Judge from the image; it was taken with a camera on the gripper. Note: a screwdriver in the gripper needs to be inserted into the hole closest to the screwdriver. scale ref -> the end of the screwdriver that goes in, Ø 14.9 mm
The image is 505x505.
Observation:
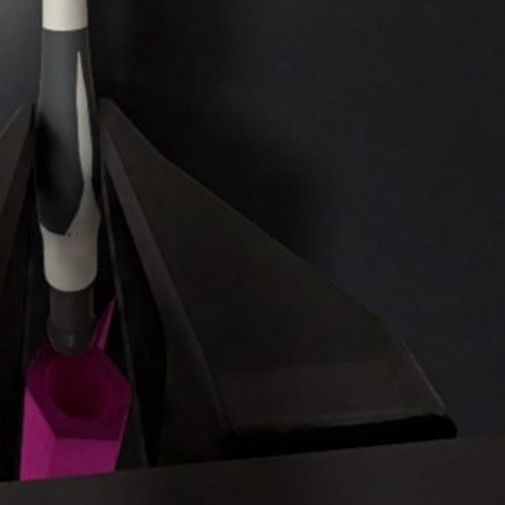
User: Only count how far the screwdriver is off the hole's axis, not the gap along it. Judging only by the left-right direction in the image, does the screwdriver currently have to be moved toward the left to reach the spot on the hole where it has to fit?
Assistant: No

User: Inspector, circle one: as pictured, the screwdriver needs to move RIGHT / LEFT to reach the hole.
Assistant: Right

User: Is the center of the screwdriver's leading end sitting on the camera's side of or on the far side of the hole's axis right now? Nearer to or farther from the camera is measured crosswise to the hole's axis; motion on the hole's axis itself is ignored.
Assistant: far side

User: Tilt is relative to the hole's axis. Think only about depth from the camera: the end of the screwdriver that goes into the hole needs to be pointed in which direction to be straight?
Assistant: Toward the camera

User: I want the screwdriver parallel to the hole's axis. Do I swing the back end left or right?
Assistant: right

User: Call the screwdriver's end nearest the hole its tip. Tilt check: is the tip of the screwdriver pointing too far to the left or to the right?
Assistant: right

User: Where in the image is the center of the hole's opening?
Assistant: (78, 384)

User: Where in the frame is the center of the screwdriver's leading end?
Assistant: (72, 334)

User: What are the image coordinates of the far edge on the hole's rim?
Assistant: (84, 355)

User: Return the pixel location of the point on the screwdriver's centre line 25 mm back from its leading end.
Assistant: (70, 246)

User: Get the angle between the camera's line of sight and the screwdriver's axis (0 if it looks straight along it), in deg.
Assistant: 44

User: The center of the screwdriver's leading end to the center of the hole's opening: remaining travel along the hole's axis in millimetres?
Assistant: 6 mm

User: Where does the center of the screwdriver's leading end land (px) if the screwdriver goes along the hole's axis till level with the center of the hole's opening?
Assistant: (67, 355)

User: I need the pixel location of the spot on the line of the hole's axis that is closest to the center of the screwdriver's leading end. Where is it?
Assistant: (83, 361)
